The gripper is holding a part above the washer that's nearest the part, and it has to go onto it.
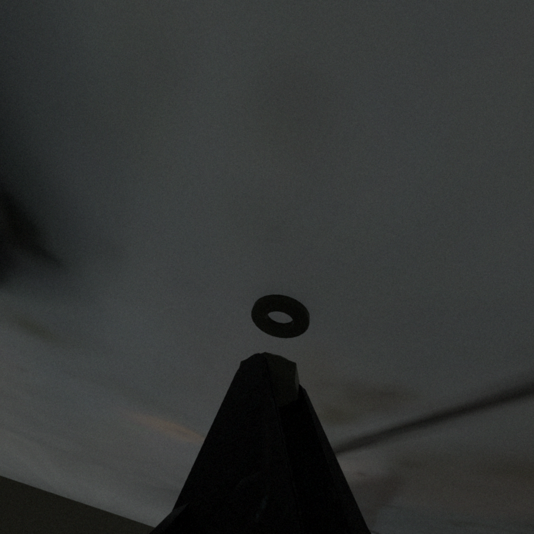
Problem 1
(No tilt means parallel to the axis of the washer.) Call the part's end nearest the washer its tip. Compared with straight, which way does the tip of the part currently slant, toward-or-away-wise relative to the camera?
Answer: Away from the camera

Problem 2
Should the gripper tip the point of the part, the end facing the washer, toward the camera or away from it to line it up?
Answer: Toward the camera

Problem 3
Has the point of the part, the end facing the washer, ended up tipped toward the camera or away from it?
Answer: Away from it

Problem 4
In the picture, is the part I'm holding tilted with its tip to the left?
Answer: Yes

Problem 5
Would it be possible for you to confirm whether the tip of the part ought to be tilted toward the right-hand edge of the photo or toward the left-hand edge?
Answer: It ought to be tilted toward the right-hand edge.

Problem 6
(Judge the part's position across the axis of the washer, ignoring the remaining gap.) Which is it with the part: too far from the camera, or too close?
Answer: Too far from the camera, 1.6 mm.

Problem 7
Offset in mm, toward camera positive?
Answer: -1.6 mm

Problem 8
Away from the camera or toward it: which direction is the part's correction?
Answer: Toward the camera.
